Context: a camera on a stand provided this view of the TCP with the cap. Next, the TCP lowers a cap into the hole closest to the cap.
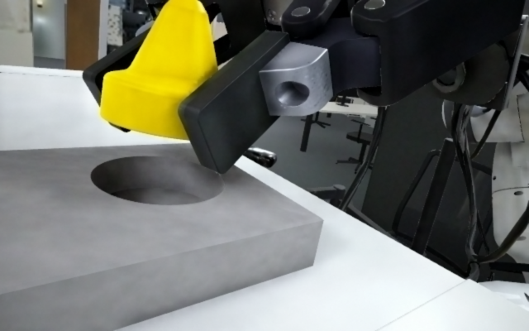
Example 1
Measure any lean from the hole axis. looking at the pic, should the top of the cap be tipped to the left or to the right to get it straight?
left

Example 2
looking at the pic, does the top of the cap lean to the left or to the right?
right

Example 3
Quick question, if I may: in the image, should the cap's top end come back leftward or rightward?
It should come back 3° leftward.

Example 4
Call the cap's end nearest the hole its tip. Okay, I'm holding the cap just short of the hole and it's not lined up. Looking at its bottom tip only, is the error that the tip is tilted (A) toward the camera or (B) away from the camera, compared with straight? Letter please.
A

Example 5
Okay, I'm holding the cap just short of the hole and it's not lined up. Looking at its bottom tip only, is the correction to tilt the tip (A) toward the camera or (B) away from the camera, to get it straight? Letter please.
B

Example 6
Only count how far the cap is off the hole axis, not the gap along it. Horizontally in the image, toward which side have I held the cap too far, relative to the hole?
The right.

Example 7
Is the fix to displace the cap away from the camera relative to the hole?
Yes
